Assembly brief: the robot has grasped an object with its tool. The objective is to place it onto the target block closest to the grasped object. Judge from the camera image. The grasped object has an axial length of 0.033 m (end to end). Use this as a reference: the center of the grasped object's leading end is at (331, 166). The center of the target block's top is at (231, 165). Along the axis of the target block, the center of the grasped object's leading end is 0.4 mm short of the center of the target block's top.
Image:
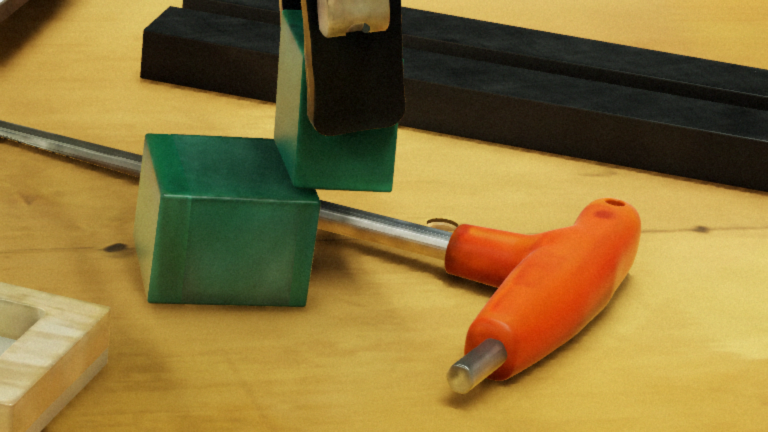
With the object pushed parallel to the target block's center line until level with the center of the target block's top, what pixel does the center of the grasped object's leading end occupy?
(331, 167)

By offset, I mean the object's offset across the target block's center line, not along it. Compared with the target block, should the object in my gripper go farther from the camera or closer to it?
It should go closer to the camera.

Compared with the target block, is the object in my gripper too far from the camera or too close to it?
It's too far from the camera.

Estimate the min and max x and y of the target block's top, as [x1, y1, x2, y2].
[143, 131, 322, 200]

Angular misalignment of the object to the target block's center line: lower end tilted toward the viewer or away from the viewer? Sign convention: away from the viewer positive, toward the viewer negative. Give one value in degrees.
0

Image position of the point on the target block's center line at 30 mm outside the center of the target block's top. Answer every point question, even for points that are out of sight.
(242, 44)

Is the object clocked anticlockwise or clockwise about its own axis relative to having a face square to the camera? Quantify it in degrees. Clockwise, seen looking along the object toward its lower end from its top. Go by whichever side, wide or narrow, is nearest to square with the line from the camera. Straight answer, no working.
12° anticlockwise

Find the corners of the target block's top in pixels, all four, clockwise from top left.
(143, 131), (296, 137), (322, 200), (160, 194)
